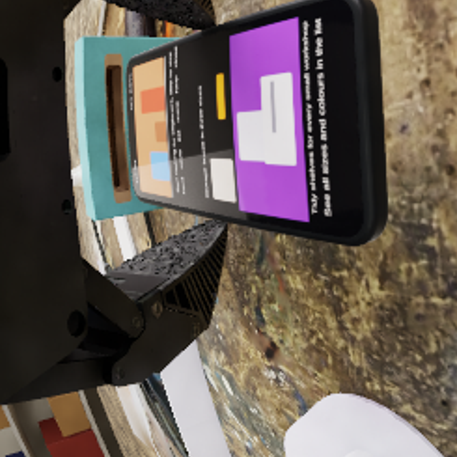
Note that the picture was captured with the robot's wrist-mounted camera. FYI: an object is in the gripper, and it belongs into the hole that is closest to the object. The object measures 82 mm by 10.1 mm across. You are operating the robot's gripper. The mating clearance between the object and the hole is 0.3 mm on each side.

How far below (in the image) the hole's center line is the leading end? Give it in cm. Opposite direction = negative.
0.1
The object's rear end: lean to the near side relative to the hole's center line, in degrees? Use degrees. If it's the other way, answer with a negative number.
-5
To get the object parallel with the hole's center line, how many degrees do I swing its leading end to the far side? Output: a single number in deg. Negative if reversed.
5
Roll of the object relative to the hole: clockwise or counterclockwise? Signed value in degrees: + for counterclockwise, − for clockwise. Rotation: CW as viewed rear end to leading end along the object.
-1
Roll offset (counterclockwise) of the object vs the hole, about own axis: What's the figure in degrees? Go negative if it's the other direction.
-1
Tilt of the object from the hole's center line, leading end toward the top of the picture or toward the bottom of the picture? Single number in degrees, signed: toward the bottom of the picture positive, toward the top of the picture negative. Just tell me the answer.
1
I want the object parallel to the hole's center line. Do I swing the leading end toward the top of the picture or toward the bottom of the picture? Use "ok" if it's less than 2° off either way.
ok
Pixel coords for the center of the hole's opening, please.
(116, 128)
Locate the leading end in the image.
(134, 129)
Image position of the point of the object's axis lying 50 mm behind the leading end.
(174, 126)
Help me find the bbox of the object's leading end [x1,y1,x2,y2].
[124, 67, 145, 190]
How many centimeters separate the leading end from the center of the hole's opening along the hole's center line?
Can't tell exactly at this size: about 1.7 to 4.8 cm. A closer look would settle it.
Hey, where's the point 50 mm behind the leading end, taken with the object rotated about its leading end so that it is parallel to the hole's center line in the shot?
(167, 129)
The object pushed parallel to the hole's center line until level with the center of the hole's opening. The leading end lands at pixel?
(116, 129)
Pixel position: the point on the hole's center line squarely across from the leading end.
(134, 128)
